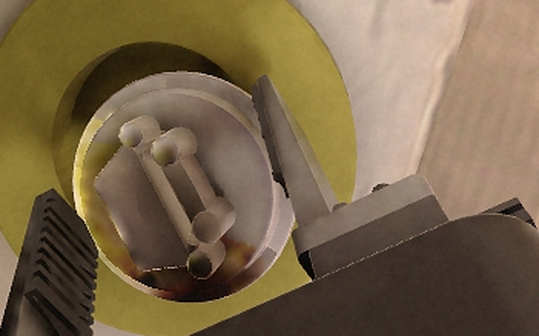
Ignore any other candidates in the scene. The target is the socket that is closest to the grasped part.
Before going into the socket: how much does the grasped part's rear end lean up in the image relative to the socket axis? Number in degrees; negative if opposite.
4
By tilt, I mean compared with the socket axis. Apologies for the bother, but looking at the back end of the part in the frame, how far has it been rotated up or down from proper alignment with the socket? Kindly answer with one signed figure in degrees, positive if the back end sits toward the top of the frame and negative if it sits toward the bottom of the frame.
+4°
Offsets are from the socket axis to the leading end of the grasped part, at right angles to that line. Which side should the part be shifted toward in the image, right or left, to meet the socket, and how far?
Left, 14.4 mm
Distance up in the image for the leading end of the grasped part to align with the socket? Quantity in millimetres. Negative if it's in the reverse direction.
5.5
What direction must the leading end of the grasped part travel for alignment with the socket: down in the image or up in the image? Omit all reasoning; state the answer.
up
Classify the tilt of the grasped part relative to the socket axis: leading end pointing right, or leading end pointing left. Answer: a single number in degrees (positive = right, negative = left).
2
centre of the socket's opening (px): (152, 149)
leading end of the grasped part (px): (183, 184)
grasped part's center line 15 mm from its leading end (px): (169, 194)
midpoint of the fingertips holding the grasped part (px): (166, 167)
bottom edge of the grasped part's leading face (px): (180, 297)
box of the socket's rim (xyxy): [51, 41, 261, 255]
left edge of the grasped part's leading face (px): (78, 176)
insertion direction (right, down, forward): [0.25, -0.08, 0.96]
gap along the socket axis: 19.6 mm
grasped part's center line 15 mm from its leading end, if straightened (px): (171, 199)
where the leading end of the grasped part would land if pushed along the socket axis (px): (195, 168)
